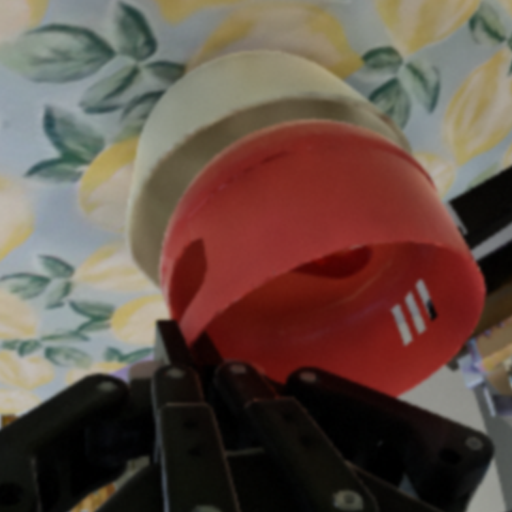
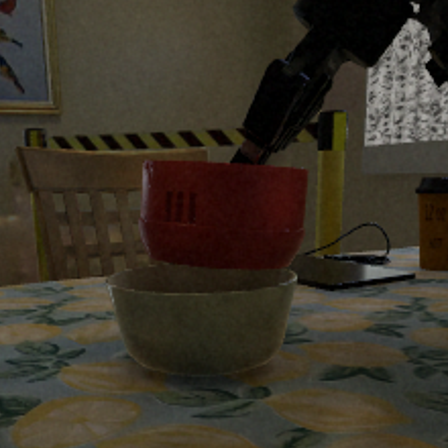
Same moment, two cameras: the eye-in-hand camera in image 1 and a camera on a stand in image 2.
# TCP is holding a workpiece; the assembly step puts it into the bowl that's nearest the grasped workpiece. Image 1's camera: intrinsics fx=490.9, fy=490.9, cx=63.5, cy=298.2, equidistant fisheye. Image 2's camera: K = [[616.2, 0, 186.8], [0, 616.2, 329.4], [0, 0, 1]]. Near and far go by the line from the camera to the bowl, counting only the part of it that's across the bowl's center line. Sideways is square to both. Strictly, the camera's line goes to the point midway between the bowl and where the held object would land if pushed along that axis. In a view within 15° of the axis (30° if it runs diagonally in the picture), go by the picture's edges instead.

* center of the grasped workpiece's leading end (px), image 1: [291, 223]
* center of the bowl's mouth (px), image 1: [279, 223]
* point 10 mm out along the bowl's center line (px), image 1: [285, 239]
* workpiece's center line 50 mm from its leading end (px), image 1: [325, 316]
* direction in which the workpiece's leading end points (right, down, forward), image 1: [0.04, -0.78, 0.62]
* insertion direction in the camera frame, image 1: [-0.01, -0.83, 0.56]
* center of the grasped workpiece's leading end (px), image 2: [218, 260]
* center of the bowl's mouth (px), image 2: [201, 275]
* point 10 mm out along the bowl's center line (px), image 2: [200, 262]
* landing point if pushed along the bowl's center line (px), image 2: [218, 276]
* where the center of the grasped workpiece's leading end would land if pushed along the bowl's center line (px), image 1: [283, 203]

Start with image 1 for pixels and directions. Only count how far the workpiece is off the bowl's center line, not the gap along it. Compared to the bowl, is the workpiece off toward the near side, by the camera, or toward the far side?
Toward the near side, 12.3 mm.

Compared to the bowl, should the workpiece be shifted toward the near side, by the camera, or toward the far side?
Toward the far side, 12.3 mm.

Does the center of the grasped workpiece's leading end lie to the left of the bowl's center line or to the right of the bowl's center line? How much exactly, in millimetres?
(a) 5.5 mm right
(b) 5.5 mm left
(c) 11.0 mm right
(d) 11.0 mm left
a

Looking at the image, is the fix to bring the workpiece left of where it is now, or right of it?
The fix is to bring it left.

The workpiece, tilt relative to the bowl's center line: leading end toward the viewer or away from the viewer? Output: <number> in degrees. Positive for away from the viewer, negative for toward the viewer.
+5.3

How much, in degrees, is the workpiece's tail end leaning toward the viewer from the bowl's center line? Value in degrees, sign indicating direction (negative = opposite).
+5.3
